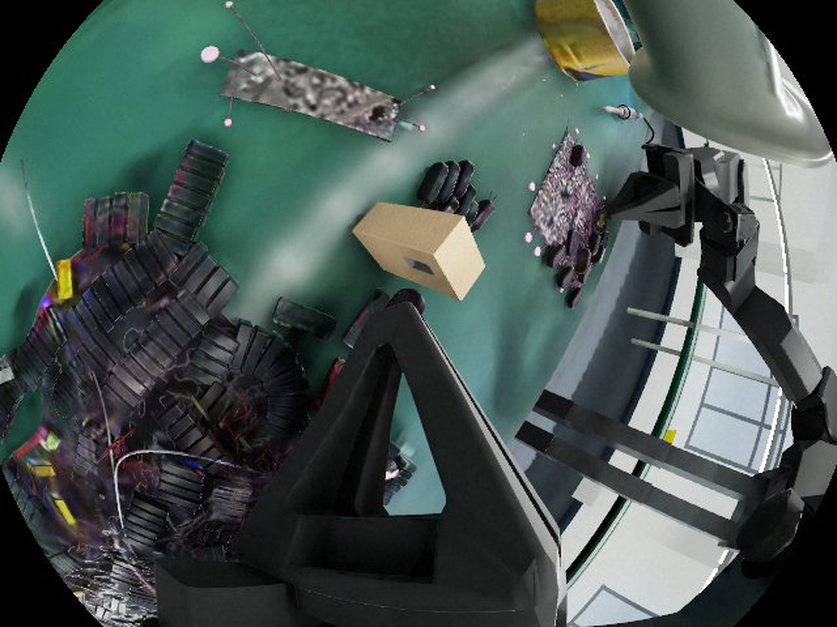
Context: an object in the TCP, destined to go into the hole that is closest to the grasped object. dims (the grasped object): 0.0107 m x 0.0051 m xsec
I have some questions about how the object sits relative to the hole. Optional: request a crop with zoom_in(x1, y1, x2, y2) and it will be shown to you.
zoom_in(380, 230, 520, 370)
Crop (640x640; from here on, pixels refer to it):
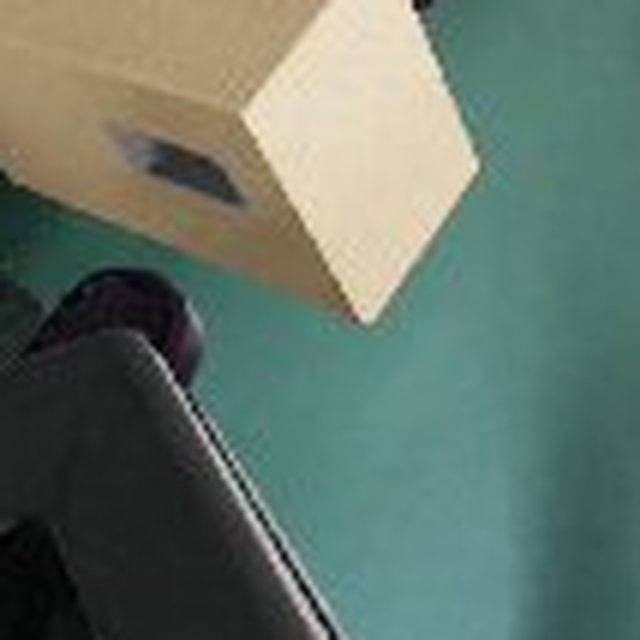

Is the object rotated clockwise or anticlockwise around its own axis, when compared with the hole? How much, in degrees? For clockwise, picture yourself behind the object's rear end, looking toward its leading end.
8° clockwise

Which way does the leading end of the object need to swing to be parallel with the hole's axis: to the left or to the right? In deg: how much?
0°

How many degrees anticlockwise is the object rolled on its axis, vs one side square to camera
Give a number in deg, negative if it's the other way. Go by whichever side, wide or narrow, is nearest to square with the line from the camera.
34

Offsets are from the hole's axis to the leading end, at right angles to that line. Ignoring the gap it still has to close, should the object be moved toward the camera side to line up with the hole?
No

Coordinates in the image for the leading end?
(164, 286)

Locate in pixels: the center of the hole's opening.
(175, 165)

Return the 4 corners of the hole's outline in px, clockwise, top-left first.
(105, 122), (216, 160), (247, 209), (139, 169)

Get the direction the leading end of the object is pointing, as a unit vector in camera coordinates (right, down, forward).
[0.58, -0.79, 0.21]

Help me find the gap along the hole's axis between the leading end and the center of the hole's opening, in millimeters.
8.6

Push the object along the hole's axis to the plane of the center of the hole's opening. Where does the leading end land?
(234, 194)
